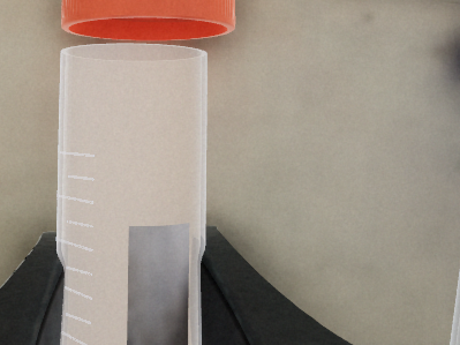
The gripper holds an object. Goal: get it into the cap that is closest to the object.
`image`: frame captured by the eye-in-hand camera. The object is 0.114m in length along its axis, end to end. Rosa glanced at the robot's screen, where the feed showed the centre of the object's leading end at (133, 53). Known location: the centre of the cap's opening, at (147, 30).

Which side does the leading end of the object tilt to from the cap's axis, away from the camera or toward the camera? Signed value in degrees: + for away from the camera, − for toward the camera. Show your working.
If it were straight, the object would be seen about 84° from end-on
It's seen about 83° from end-on
Its tail end leans 84 - 83 = 1° toward the camera, so its leading end points away from the camera
Answer: +1
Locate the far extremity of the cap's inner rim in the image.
(146, 40)
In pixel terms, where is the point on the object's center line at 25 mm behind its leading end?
(131, 177)
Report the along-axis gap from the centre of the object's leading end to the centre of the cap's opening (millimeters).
4.6
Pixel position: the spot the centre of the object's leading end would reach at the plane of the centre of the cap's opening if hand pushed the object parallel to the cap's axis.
(133, 31)
